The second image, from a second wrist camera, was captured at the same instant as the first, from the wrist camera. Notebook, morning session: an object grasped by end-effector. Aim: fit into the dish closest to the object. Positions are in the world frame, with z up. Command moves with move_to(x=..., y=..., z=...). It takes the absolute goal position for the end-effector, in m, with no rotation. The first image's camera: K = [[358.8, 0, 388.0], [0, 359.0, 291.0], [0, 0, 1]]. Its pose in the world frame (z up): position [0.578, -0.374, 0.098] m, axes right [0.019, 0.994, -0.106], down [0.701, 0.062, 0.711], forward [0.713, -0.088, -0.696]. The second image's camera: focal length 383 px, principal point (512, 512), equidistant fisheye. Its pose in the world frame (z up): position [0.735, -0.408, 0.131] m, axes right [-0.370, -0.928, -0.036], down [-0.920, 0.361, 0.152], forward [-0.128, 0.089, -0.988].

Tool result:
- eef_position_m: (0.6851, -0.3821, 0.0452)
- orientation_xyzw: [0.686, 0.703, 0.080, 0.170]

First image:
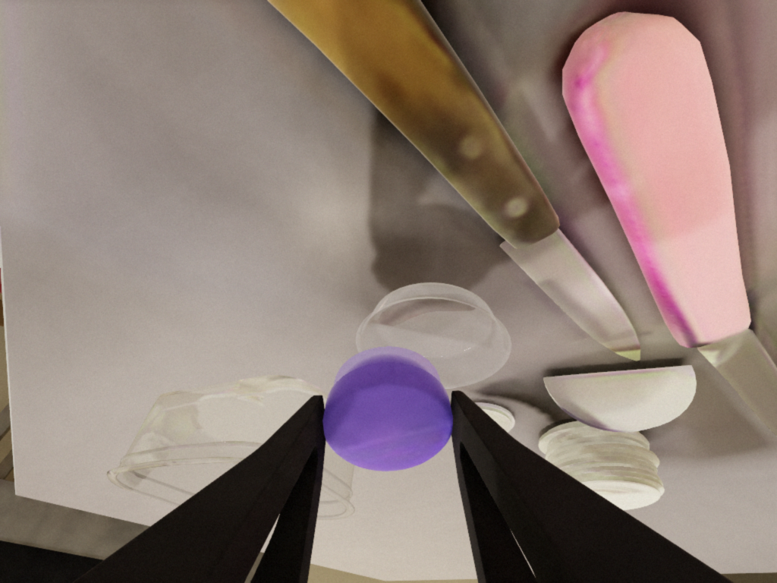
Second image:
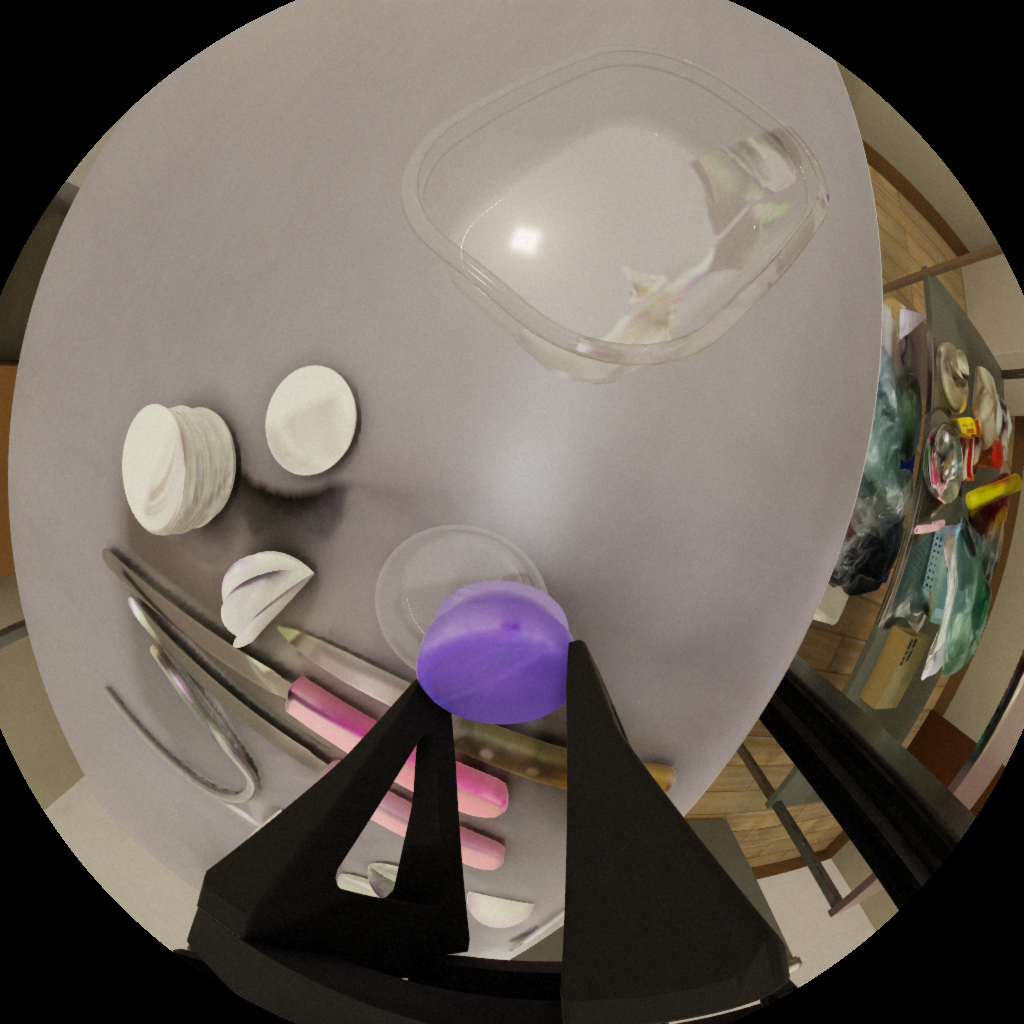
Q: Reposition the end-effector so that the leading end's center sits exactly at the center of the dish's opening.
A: move_to(x=0.6876, y=-0.3670, z=0.0249)
